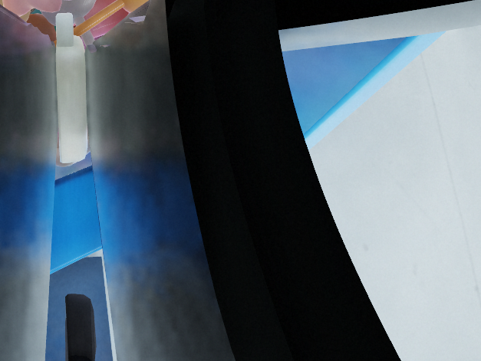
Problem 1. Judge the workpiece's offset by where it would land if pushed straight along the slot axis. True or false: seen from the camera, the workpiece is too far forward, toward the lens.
False

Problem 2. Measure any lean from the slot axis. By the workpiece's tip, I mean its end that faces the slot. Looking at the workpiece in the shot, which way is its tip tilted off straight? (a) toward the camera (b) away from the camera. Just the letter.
b
